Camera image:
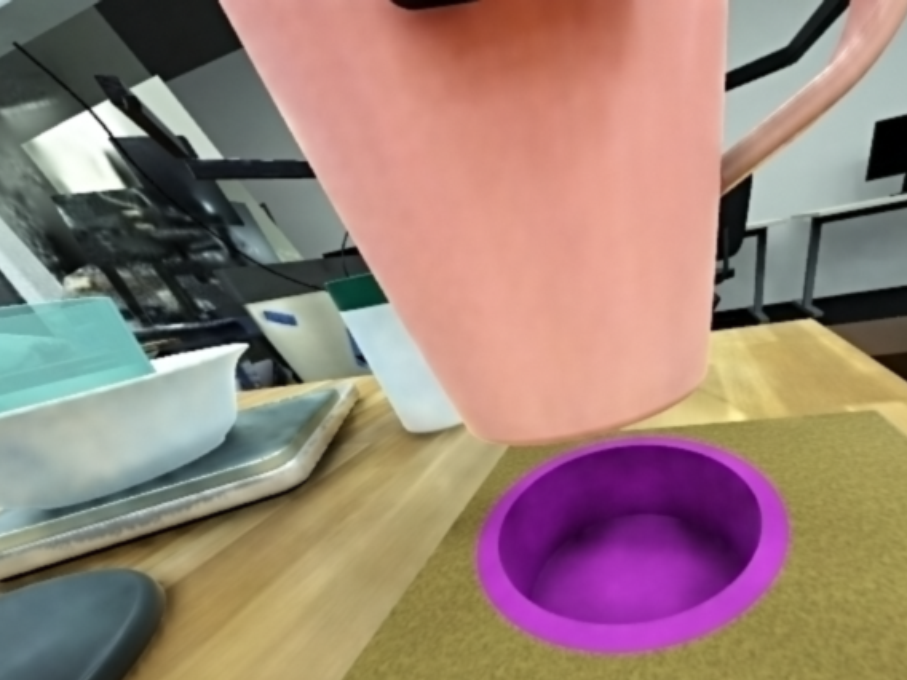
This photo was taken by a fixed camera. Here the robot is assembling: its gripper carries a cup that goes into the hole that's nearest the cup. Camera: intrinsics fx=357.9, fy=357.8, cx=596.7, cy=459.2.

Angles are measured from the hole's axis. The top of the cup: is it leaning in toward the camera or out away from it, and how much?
Out away from the camera, 5 degrees

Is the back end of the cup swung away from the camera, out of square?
Yes

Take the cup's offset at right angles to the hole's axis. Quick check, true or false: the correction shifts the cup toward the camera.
True

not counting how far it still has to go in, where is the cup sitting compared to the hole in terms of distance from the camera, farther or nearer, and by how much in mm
farther, 4.5 mm

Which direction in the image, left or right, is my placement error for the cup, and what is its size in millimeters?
Left, 3.4 mm

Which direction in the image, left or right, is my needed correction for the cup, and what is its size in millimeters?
Right, 3.4 mm

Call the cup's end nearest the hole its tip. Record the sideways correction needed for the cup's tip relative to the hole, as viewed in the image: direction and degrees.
Left, 3°

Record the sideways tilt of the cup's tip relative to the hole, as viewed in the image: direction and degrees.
Right, 3°

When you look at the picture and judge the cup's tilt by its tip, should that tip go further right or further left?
The tip should go further left.
